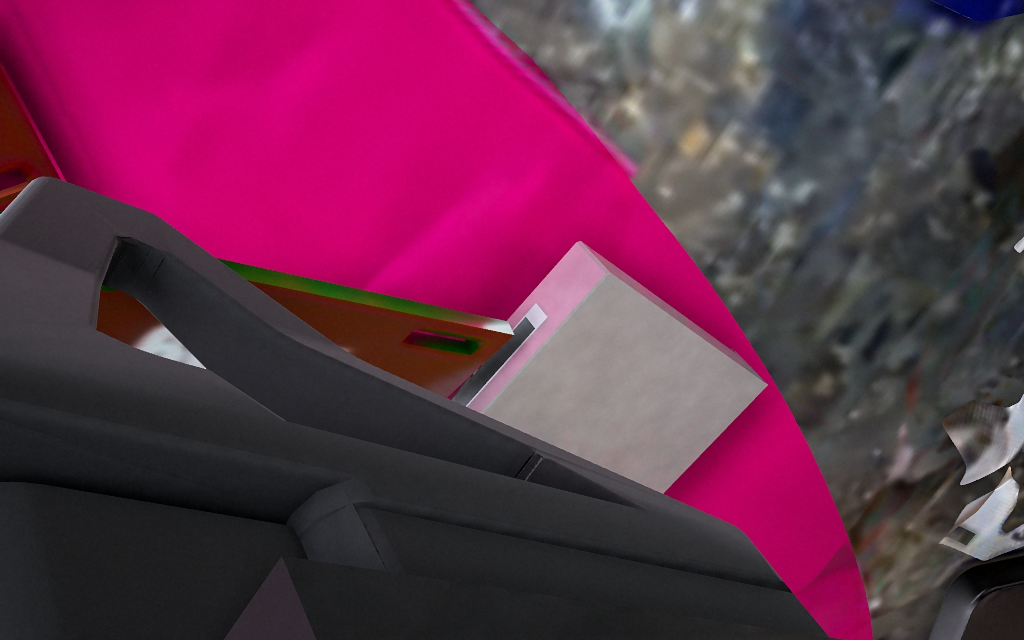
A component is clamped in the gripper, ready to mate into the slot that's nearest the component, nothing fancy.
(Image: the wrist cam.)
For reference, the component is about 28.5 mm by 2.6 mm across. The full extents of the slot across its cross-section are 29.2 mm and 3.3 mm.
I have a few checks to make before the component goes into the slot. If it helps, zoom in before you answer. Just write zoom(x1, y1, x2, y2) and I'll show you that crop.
zoom(0, 0, 580, 580)
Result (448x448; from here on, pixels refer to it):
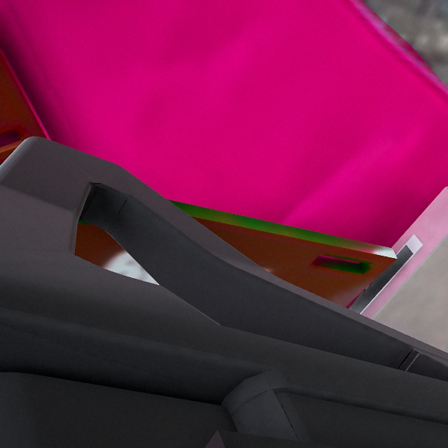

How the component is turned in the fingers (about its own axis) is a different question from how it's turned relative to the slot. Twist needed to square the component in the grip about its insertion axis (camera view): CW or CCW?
CCW

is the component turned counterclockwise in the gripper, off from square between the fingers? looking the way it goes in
no

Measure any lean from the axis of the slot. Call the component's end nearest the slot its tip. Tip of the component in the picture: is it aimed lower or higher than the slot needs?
higher

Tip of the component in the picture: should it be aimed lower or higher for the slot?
lower

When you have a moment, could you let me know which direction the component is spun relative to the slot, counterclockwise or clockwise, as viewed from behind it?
Clockwise

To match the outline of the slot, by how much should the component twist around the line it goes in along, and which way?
Anticlockwise, 14°.

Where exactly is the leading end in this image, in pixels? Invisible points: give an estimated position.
x=349, y=295

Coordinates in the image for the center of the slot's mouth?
x=363, y=300

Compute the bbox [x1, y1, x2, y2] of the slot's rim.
[316, 244, 413, 355]

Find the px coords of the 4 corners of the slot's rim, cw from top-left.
x=406, y=244, x=413, y=253, x=322, y=355, x=316, y=345

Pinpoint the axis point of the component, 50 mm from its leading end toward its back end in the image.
x=130, y=263

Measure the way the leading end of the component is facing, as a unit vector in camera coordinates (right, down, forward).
[0.67, 0.15, 0.73]

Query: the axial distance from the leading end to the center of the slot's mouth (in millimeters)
4 mm

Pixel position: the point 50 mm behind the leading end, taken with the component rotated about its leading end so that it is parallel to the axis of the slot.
x=149, y=197

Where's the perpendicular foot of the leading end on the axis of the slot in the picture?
x=351, y=294

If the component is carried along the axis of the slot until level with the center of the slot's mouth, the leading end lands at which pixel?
x=362, y=301
